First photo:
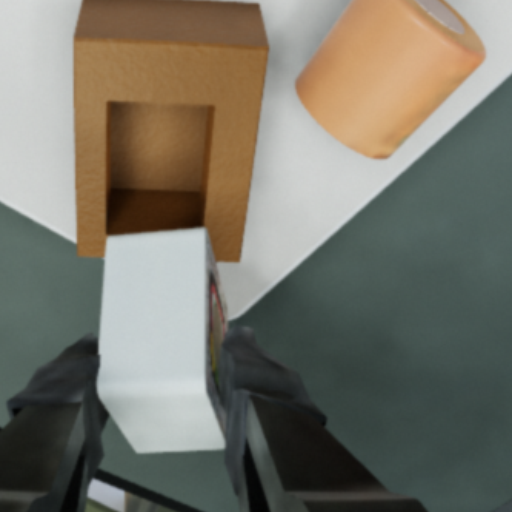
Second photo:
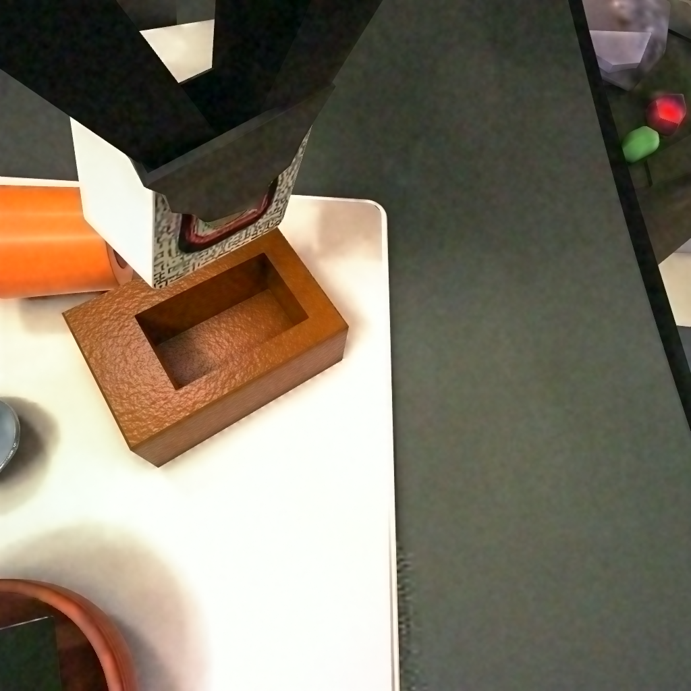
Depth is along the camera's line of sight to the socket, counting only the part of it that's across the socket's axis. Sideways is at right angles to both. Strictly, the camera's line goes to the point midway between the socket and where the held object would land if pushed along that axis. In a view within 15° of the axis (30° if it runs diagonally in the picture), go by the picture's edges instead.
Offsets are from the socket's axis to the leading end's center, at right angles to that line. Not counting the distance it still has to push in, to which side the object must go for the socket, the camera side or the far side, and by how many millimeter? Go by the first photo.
To the camera side, 1 mm.

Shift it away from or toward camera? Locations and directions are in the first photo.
Toward

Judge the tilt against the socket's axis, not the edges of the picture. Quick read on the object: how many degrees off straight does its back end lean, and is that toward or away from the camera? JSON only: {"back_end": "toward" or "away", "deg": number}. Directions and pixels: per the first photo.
{"back_end": "away", "deg": 17}

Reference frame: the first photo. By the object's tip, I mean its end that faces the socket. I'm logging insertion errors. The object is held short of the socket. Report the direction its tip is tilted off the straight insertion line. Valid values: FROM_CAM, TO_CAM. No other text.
TO_CAM

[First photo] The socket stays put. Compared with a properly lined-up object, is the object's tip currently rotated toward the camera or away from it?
The tip is rotated 17° toward the camera.

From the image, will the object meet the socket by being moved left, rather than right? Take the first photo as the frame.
Yes

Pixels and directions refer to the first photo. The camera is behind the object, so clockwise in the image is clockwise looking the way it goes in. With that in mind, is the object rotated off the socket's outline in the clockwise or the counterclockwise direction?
It's rotated off in the counterclockwise direction.

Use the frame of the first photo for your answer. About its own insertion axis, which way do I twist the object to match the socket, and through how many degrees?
Clockwise, through 13 degrees.
